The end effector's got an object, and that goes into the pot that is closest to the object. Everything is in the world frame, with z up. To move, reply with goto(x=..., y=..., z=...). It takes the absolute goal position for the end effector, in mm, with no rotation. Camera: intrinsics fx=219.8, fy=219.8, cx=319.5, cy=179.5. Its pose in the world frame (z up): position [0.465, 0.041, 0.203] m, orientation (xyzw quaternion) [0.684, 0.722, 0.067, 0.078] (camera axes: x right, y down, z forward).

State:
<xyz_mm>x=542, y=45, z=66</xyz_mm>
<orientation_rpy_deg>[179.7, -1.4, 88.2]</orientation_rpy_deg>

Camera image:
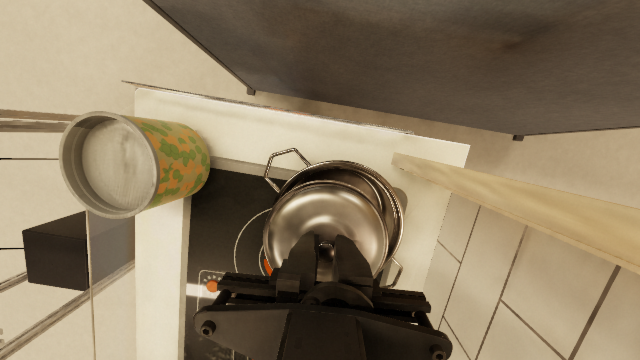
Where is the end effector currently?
x=542, y=45, z=66
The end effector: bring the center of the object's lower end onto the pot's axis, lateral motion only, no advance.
goto(x=533, y=53, z=66)
